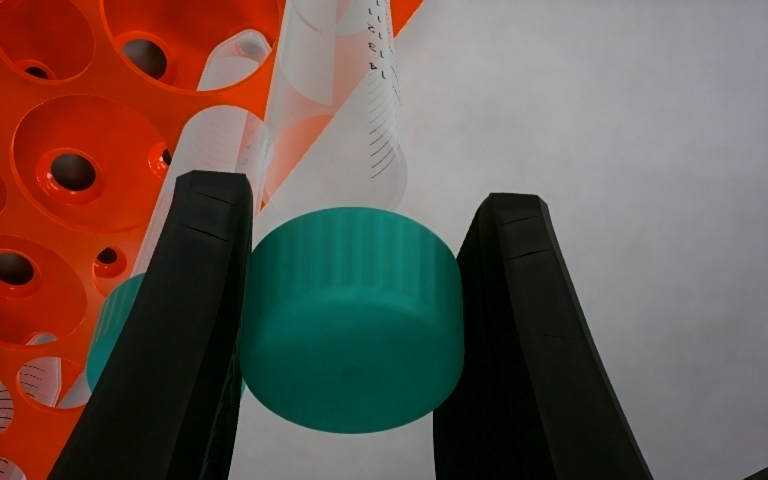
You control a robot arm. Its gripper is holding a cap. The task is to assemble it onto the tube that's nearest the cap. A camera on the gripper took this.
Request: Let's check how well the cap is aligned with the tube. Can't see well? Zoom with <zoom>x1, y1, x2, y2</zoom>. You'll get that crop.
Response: <zoom>90, 0, 540, 450</zoom>
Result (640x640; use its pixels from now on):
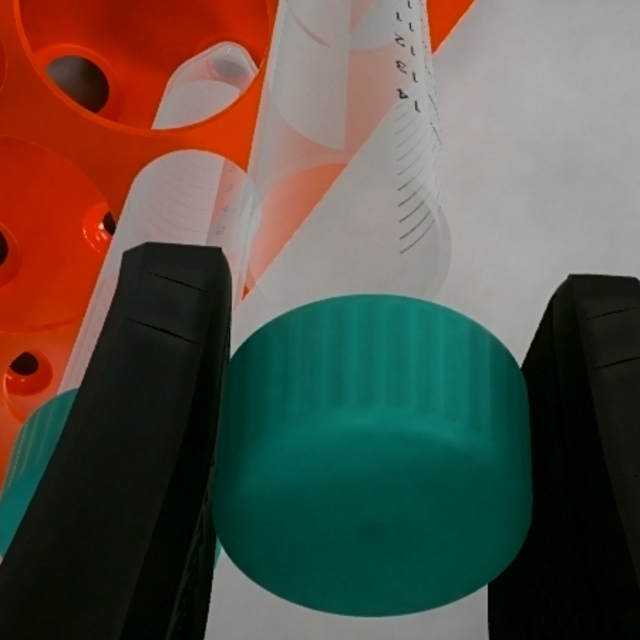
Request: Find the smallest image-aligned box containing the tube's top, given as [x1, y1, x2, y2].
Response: [235, 153, 450, 339]
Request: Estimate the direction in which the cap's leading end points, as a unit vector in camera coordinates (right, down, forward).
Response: [-0.02, -0.68, 0.73]
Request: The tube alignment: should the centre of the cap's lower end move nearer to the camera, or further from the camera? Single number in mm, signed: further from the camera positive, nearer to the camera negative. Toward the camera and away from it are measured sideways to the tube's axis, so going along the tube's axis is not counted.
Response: -2.9
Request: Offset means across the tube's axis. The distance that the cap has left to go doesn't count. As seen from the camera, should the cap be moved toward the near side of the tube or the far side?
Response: near
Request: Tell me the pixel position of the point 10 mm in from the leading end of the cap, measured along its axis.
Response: x=372, y=522
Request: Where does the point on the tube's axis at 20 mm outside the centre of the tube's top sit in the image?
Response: x=339, y=406
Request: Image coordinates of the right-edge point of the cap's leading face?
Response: x=527, y=410
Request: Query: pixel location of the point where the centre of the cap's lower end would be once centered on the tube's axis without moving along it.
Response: x=340, y=374
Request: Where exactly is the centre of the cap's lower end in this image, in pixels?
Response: x=373, y=408
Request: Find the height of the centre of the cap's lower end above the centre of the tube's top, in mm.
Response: 16.4 mm
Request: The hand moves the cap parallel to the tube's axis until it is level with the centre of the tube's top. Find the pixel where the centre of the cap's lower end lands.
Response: x=372, y=283
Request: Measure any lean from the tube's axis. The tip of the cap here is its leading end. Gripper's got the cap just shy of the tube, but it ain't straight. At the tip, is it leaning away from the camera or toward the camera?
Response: Toward
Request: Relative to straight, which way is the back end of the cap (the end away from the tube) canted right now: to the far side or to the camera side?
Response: Far side
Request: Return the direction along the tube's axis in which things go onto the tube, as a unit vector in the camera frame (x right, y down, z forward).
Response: [-0.03, -0.56, 0.82]
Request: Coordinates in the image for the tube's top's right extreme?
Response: x=452, y=252
